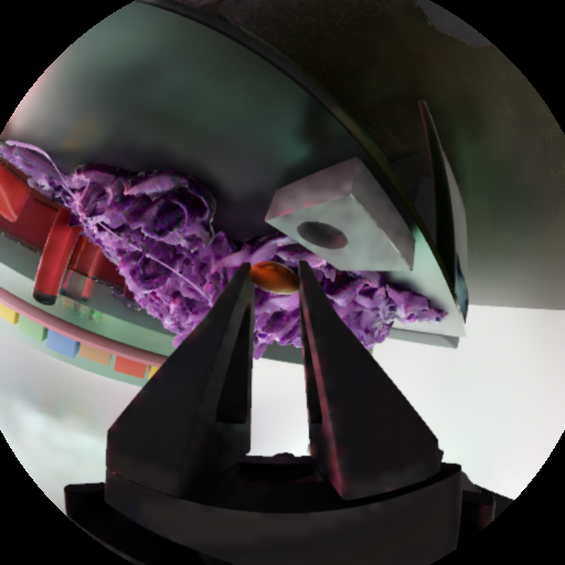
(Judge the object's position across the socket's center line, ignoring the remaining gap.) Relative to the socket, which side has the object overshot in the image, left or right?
Left
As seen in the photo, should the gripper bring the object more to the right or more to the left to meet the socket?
It should bring it more to the right.
